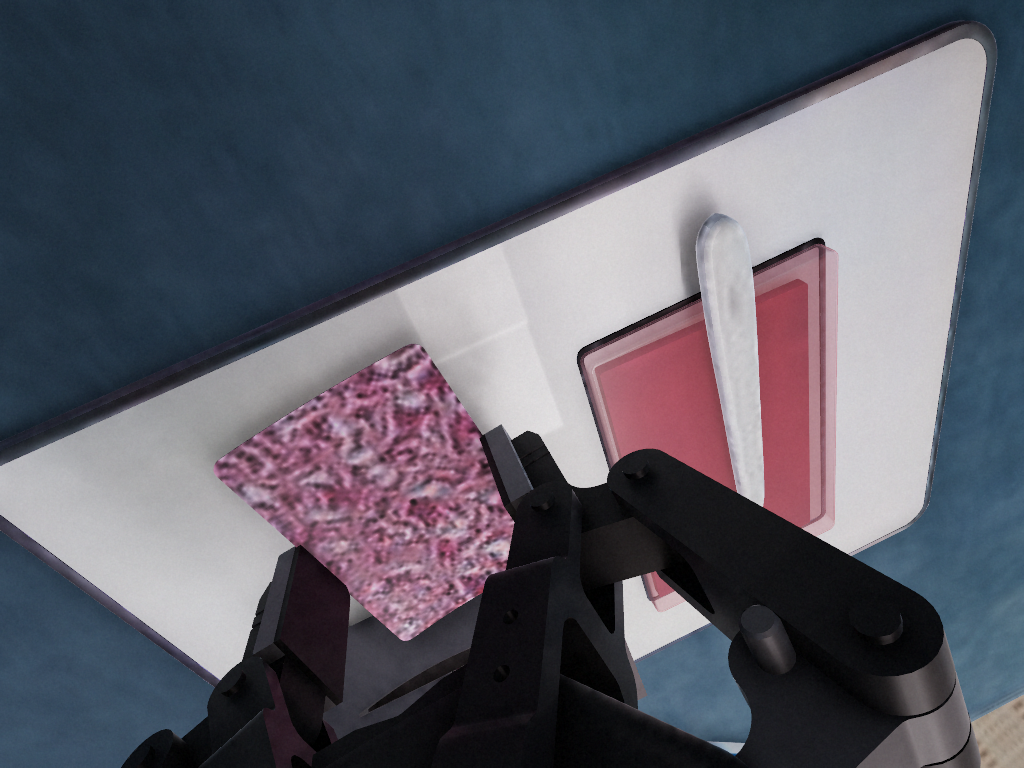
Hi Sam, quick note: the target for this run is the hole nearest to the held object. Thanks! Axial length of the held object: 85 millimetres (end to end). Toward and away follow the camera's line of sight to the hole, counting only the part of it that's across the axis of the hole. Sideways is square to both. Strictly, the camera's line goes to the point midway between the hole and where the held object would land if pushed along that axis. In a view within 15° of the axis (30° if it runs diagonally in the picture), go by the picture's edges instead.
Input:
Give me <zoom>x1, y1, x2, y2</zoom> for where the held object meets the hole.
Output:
<zoom>260, 228, 800, 768</zoom>
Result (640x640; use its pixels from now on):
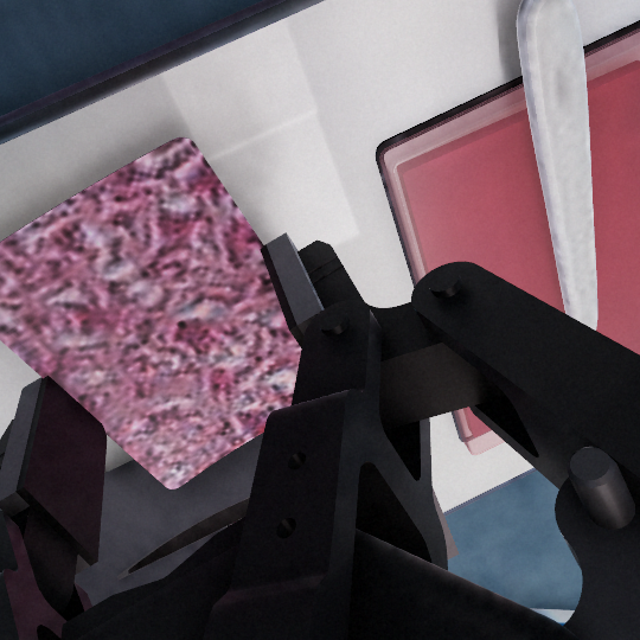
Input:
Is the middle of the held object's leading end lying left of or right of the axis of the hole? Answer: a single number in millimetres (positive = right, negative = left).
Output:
18.9
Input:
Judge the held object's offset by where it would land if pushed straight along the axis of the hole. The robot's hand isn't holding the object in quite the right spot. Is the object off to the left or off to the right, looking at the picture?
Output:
It's off to the right.
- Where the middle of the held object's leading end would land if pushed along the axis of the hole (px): (283, 466)
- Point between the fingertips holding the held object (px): (181, 346)
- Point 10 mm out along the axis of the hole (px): (213, 497)
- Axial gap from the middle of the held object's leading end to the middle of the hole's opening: 15.6 mm
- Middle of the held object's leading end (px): (264, 435)
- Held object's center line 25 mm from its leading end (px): (216, 381)
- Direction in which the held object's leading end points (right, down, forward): [0.43, 0.71, 0.56]
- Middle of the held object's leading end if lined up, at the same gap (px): (204, 486)
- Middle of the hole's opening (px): (228, 516)
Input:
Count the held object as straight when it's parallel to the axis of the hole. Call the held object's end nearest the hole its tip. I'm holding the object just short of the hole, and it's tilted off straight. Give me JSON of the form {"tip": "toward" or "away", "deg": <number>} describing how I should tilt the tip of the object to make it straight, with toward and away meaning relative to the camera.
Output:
{"tip": "away", "deg": 4}
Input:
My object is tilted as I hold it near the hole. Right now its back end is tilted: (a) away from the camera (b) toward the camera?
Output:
a
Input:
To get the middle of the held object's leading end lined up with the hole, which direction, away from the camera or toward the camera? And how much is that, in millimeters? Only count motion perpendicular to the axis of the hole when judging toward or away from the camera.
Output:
0.7 mm toward
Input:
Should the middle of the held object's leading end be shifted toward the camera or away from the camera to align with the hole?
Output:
Toward
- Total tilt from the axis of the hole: 7 degrees
